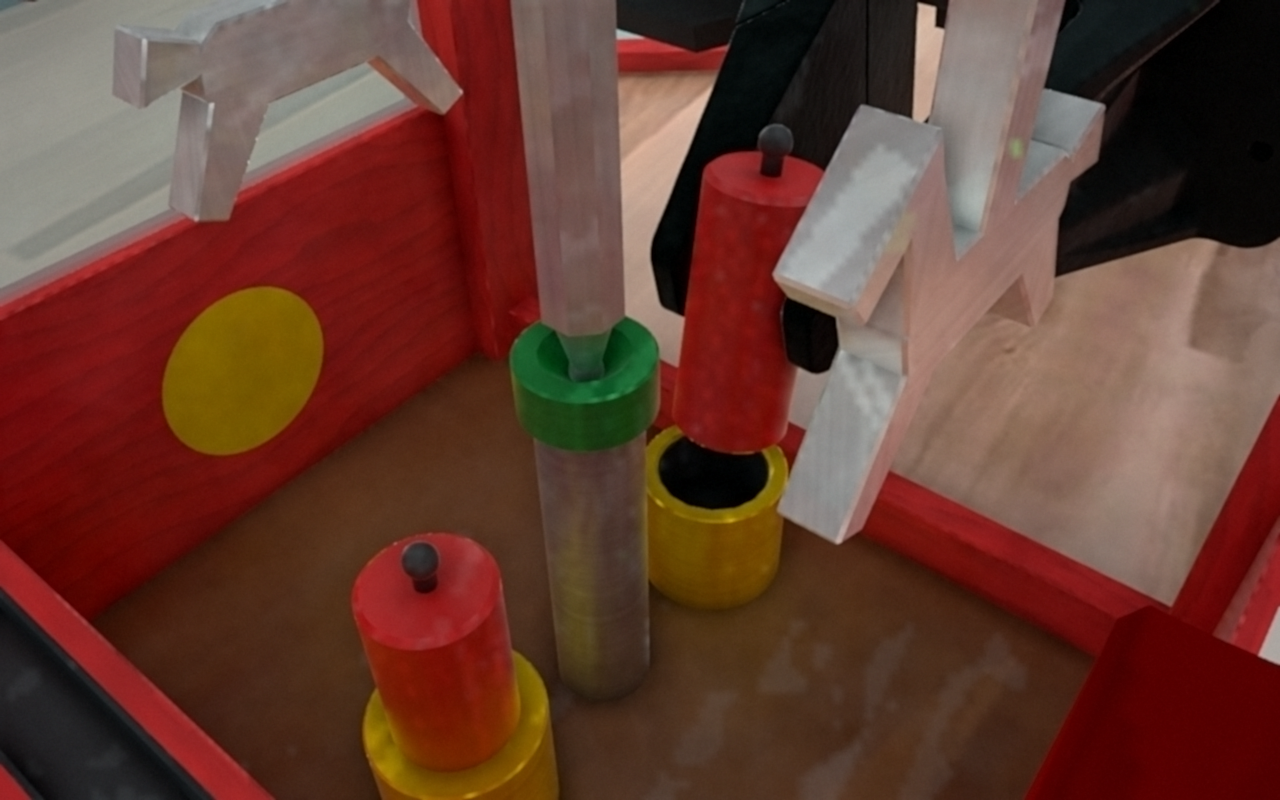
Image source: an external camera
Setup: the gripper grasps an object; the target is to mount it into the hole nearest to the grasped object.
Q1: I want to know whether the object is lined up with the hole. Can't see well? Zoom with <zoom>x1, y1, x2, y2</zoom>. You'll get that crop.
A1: <zoom>380, 20, 1030, 670</zoom>
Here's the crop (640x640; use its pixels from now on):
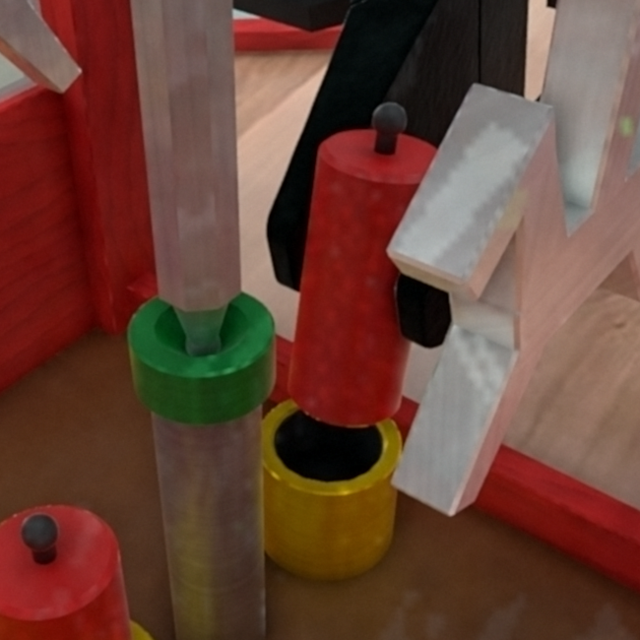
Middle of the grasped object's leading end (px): x=343, y=396
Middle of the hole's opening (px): x=328, y=439
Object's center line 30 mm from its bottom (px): x=381, y=168
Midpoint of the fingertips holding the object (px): x=343, y=302
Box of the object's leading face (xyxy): [287, 366, 399, 430]
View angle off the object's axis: 56°
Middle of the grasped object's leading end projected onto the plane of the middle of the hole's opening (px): x=338, y=473
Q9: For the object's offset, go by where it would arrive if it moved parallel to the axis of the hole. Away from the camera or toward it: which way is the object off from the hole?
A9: toward
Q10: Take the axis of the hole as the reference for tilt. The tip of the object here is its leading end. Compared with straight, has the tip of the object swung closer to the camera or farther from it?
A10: closer
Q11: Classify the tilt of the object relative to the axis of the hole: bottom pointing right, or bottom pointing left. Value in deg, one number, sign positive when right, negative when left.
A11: -5
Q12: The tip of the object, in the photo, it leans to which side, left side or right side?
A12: left
